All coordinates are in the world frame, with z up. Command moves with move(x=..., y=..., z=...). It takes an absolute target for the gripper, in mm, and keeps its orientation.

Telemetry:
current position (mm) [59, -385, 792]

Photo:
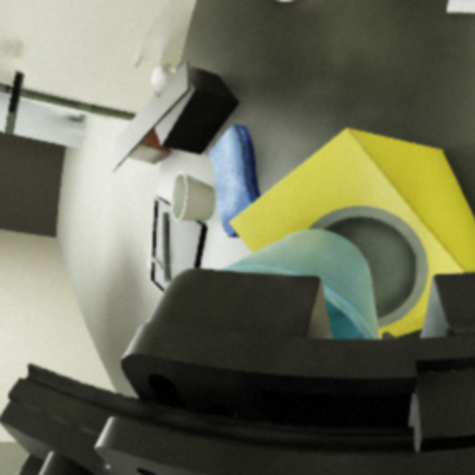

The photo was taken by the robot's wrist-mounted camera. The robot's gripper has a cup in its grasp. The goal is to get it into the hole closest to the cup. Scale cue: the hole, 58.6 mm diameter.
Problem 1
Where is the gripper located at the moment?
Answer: [59, -385, 792]
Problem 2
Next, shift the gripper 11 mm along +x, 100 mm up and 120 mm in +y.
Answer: move(x=70, y=-265, z=892)
